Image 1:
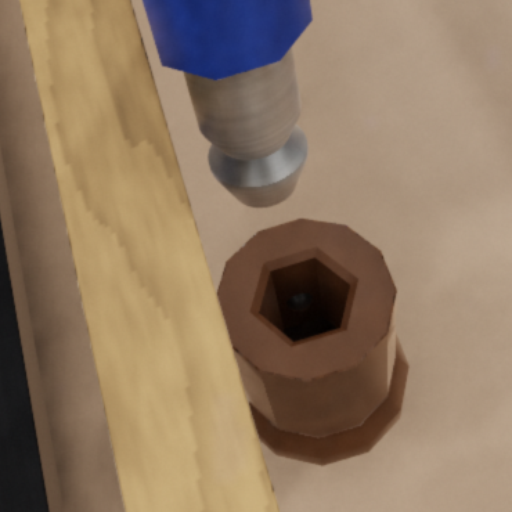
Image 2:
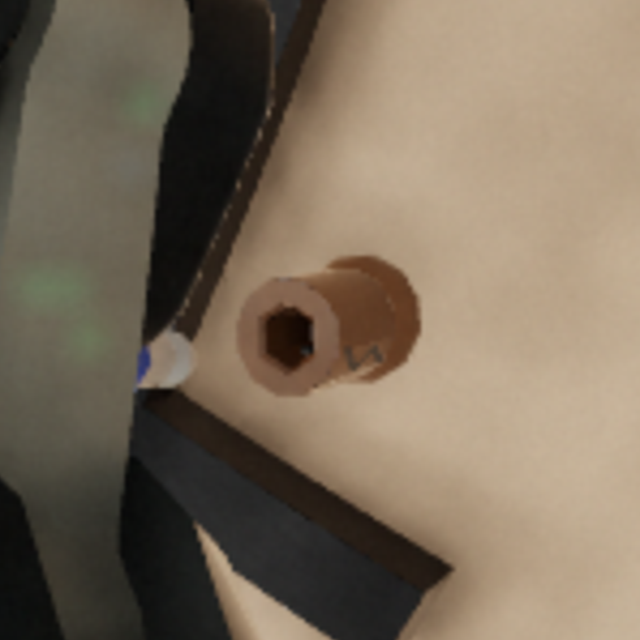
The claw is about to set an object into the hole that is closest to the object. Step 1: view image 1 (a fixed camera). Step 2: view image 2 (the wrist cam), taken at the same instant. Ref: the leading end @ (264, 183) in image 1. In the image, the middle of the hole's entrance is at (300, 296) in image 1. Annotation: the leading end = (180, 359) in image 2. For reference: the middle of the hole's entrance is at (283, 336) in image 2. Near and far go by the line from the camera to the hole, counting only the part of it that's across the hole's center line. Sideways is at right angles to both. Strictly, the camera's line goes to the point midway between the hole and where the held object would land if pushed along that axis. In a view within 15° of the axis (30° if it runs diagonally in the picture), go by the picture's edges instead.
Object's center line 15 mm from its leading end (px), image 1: (244, 92)
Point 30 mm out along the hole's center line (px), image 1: (293, 192)
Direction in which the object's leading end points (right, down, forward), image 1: [0.20, 0.61, 0.77]
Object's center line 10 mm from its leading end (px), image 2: (154, 358)
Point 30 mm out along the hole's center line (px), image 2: (212, 358)
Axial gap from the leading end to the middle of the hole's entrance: 36 mm
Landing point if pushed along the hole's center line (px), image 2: (268, 334)
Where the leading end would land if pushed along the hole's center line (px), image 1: (279, 310)
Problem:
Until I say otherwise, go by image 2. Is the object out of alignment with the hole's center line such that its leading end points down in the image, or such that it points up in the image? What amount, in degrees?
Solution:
9° down
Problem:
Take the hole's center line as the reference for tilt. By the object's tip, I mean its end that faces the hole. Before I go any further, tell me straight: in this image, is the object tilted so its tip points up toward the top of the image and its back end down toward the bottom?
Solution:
No
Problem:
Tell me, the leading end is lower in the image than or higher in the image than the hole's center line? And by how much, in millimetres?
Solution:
2 mm higher
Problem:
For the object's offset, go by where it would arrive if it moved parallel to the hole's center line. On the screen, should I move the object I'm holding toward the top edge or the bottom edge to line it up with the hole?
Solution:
bottom
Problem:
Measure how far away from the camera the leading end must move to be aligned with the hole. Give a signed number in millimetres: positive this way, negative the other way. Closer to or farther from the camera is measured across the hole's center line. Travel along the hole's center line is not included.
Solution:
-4
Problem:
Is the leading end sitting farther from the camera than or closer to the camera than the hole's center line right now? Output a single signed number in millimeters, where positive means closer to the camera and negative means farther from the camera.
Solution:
-4
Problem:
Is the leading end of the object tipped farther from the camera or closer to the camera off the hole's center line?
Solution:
Farther
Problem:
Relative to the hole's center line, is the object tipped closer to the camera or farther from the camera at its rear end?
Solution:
Closer
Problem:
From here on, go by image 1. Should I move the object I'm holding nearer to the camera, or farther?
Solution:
I should move it farther.
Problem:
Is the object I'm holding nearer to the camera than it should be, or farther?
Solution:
It's nearer than it should be.
